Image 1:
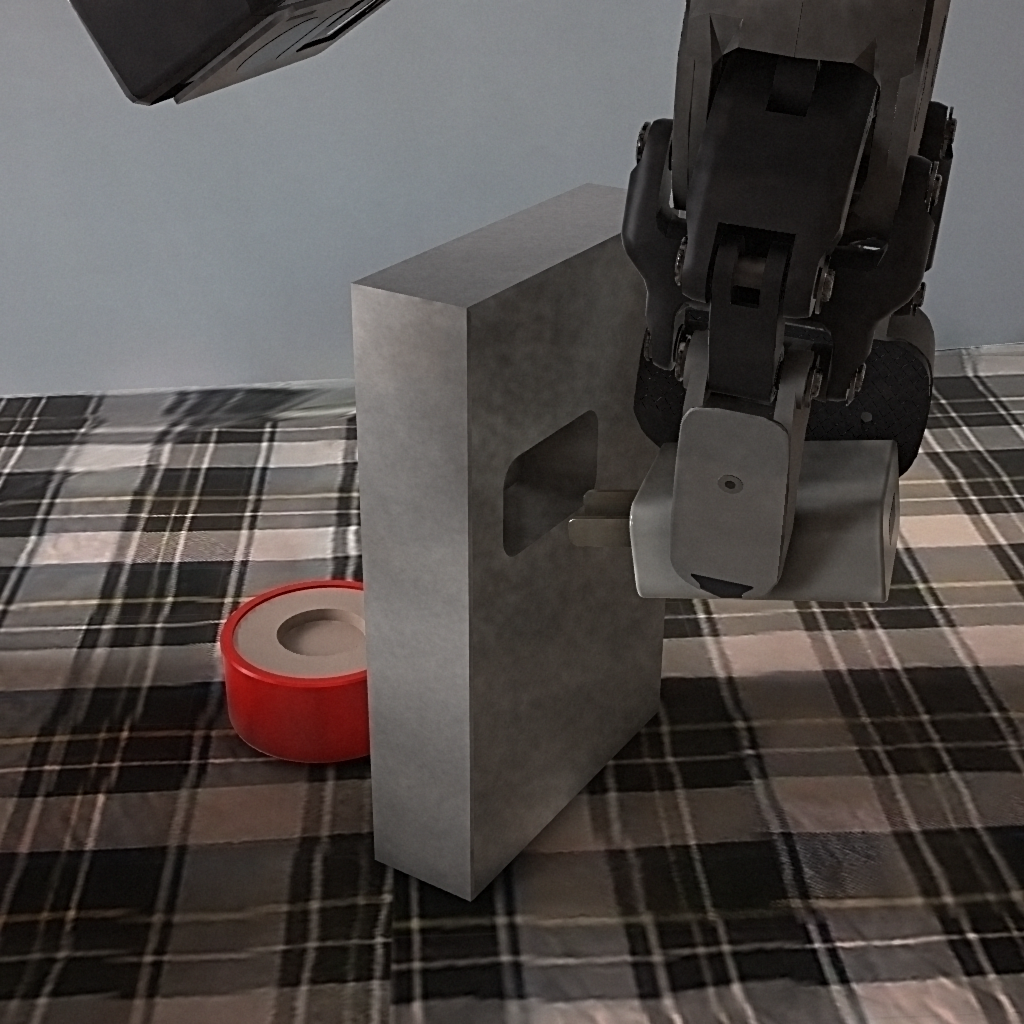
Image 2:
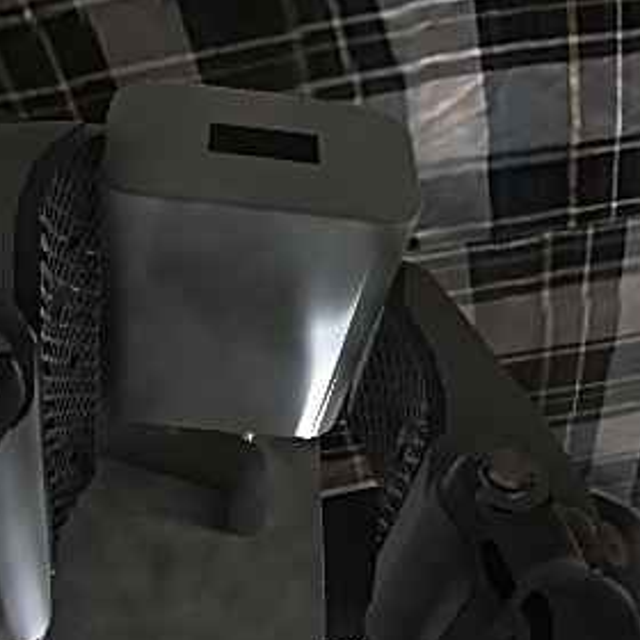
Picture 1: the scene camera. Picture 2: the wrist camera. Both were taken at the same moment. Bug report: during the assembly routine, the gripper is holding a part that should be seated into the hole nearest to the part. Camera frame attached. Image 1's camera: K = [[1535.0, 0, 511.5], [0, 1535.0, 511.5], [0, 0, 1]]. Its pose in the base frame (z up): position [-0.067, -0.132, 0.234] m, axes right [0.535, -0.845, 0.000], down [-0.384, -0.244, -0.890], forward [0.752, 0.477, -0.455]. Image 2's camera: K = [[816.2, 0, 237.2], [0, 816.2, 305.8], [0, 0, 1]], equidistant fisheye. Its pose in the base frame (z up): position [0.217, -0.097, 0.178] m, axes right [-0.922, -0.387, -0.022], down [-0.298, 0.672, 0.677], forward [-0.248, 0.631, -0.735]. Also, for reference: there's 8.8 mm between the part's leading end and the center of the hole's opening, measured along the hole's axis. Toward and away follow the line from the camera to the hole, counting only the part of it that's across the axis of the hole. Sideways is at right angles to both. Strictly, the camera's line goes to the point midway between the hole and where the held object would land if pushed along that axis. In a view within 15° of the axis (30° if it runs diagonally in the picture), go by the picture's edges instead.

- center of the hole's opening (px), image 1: (552, 481)
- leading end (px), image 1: (577, 517)
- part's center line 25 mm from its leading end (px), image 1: (695, 518)
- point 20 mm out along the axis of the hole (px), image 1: (635, 504)
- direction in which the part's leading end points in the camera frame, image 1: [-0.95, 0.00, 0.32]
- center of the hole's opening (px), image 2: (167, 464)
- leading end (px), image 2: (210, 425)
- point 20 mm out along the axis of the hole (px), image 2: (208, 397)
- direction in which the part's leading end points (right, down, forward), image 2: [-0.12, 0.62, 0.77]
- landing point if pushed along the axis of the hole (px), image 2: (193, 452)
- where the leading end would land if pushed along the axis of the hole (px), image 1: (540, 507)

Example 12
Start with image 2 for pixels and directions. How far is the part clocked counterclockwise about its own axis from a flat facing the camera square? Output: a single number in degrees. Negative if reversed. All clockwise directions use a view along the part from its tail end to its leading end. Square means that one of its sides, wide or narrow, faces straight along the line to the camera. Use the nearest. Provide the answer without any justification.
6

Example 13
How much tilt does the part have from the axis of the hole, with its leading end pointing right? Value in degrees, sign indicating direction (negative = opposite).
11

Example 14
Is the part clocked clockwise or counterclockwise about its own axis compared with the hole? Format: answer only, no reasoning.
counterclockwise

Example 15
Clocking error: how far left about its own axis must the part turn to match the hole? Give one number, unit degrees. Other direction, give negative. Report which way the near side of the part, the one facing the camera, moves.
2

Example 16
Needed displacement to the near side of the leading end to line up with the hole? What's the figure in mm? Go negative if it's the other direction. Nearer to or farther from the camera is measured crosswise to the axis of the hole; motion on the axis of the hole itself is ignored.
5.5

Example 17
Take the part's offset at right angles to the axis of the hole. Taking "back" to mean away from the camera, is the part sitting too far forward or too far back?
too far back

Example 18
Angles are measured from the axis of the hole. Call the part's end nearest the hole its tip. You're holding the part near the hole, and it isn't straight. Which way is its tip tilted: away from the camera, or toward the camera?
away

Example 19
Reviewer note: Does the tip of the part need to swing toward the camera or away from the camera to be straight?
The tip needs to swing 14° toward the camera.

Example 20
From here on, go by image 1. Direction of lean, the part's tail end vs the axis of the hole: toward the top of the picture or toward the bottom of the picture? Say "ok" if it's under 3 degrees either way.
up
